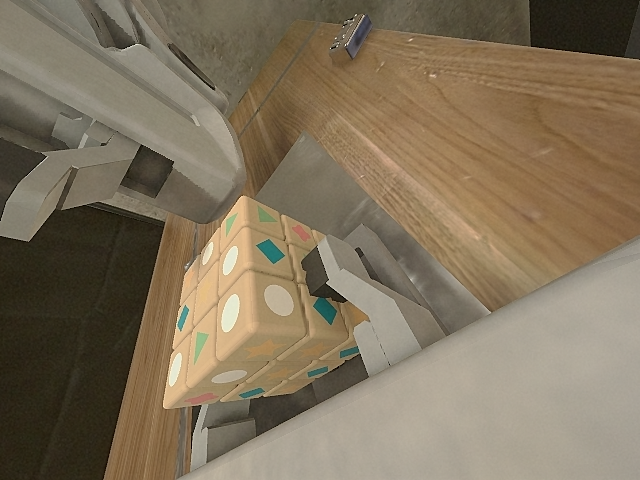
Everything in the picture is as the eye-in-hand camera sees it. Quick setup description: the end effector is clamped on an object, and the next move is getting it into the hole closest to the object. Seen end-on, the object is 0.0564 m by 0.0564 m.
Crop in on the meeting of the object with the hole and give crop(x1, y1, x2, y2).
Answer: crop(140, 120, 500, 480)
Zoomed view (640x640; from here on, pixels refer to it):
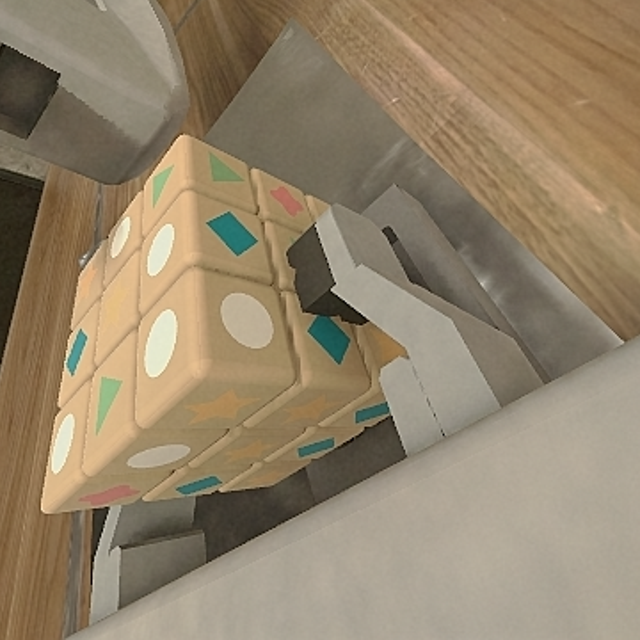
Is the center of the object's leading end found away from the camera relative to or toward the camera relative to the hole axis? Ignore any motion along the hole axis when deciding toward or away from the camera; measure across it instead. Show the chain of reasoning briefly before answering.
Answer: Leading end at (314, 341), hole at (364, 330)
Gap along the axis ≈ 34.7 mm
Pushed straight in, it lands at (380, 355)
Its miss has a component of 20.5 px toward the camera
Scale that way ≈ 2.32 px/mm
Offset = 20.5 / 2.32 = 8.8 mm
Answer: toward
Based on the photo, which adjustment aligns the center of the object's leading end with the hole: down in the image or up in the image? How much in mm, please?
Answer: up, 7.1 mm
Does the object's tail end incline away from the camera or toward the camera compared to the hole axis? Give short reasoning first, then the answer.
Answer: Leading end at (314, 341)
50 mm back along its center line: (145, 310)
If it were straight, that would be at (153, 307)
The difference has a component of 6.7 px away from the camera
At about 2.12 px/mm, that's 6.7 / 2.12 = 3.2 mm
Its tail end leans asin(3.2 / 50) = 4° that way, so its leading end points toward the camera
Answer: away
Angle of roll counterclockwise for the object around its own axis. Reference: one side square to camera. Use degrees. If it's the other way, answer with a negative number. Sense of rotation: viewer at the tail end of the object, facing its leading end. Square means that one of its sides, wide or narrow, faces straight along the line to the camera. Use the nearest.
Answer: 36
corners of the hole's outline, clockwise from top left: (289, 309), (388, 223), (475, 361), (336, 452)
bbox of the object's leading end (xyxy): [244, 212, 431, 486]
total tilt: 4 deg
